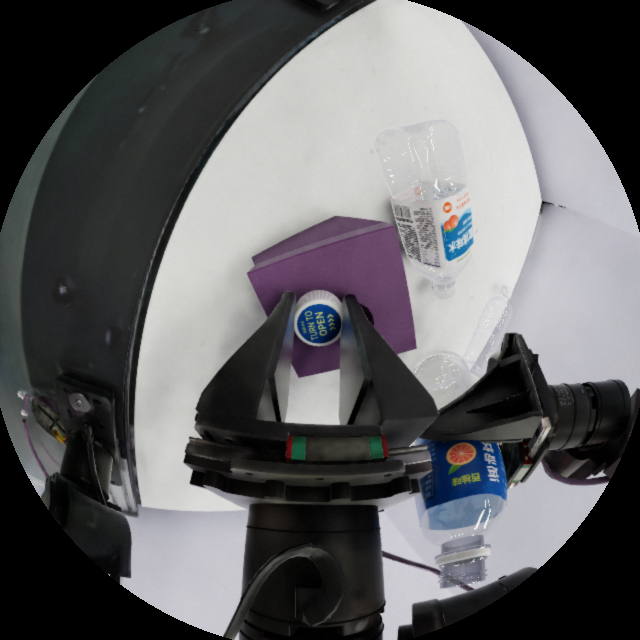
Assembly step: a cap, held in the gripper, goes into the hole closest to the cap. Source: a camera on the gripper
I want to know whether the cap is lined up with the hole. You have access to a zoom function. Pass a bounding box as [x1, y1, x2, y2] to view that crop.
[210, 230, 400, 420]
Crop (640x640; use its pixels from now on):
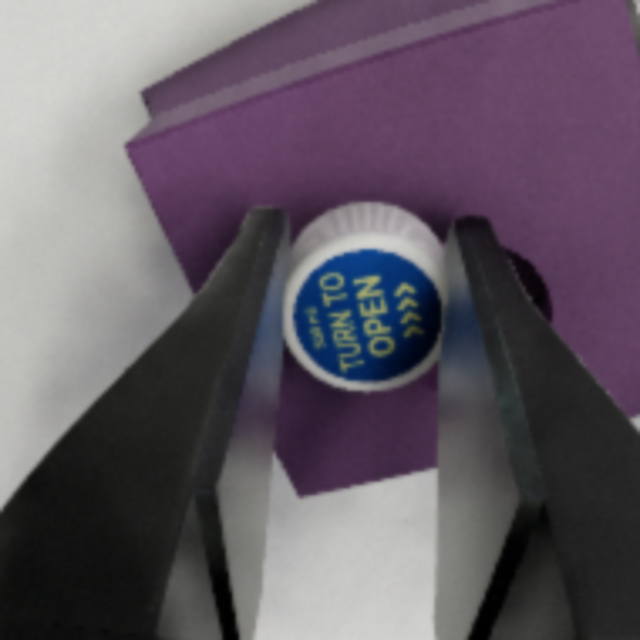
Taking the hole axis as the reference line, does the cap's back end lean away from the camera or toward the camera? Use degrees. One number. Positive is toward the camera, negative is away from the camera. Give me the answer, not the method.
3
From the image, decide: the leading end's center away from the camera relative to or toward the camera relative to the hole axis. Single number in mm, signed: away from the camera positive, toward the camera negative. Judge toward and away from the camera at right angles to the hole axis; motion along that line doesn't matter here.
-10.6
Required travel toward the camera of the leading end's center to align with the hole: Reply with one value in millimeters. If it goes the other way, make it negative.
-10.6
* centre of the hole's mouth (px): (464, 321)
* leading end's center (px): (366, 279)
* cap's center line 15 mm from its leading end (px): (368, 316)
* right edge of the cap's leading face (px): (448, 276)
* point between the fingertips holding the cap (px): (366, 274)
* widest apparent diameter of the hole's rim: 177 px
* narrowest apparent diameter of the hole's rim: 152 px
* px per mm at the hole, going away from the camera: 4.5
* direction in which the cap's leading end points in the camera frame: [-0.02, -0.43, 0.90]
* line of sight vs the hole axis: 30°
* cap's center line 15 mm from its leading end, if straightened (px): (362, 320)
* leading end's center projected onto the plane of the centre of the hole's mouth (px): (367, 273)
